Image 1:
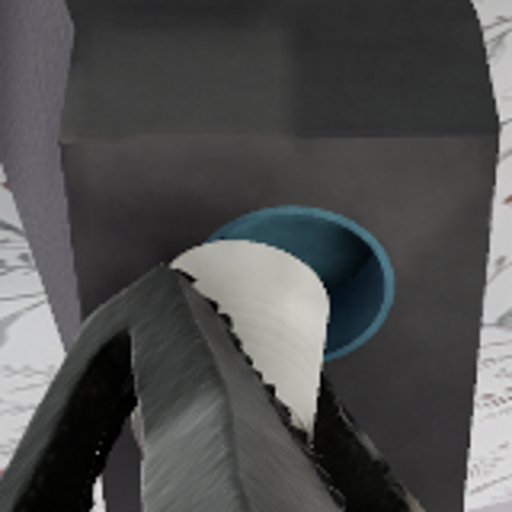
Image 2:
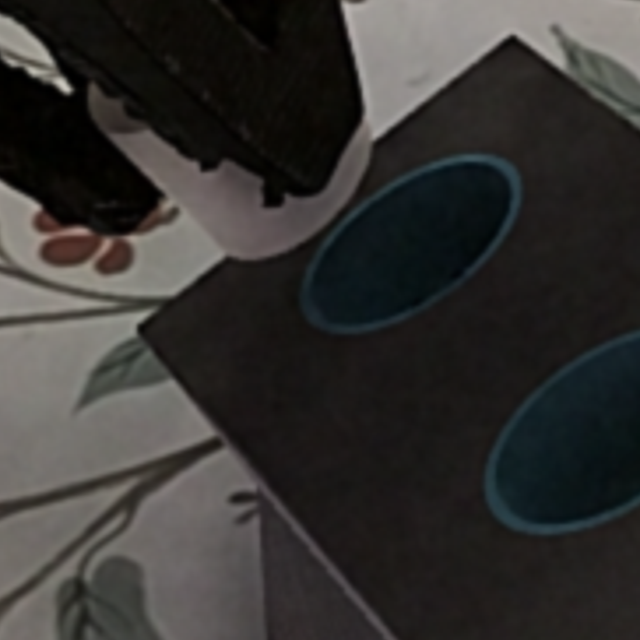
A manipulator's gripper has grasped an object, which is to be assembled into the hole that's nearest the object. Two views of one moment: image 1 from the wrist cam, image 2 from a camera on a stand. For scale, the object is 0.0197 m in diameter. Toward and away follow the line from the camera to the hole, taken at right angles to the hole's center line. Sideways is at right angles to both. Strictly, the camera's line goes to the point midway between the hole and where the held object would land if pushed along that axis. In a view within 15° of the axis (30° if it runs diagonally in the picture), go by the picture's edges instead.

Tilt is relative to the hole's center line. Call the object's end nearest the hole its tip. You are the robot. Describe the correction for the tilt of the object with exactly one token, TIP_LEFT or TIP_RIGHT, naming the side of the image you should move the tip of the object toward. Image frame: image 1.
TIP_LEFT
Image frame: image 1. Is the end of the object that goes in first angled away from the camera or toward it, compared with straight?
toward
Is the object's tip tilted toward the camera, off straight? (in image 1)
Yes.
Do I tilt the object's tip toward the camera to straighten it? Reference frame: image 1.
No.
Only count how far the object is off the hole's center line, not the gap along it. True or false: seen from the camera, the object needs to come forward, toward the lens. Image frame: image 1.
False
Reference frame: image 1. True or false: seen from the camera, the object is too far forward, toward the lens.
True
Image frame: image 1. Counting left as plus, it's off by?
5.5 mm
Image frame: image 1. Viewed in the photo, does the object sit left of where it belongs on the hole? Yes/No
Yes
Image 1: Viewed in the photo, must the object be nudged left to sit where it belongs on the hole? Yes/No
No
